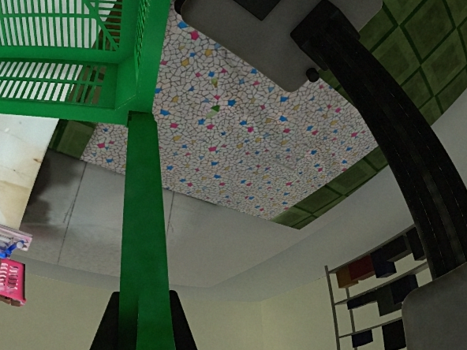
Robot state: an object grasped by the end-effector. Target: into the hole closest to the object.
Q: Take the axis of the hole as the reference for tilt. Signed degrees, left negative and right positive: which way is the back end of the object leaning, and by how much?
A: +3°
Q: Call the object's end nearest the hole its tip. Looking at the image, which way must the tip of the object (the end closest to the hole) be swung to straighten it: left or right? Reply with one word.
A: right
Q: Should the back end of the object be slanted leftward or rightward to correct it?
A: It should be slanted leftward.
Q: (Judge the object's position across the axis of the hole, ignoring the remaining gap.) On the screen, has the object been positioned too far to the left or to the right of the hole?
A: It has been positioned too far to the right.
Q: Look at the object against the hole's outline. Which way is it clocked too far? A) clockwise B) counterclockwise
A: B
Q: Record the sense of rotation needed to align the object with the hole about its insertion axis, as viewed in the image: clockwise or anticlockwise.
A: clockwise
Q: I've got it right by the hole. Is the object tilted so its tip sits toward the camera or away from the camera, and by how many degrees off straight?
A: Tip away from the camera, 10°
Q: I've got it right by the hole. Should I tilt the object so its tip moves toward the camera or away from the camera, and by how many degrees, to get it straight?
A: Tip toward the camera, 10°
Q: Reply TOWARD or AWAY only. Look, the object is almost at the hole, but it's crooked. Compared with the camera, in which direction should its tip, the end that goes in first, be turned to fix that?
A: TOWARD
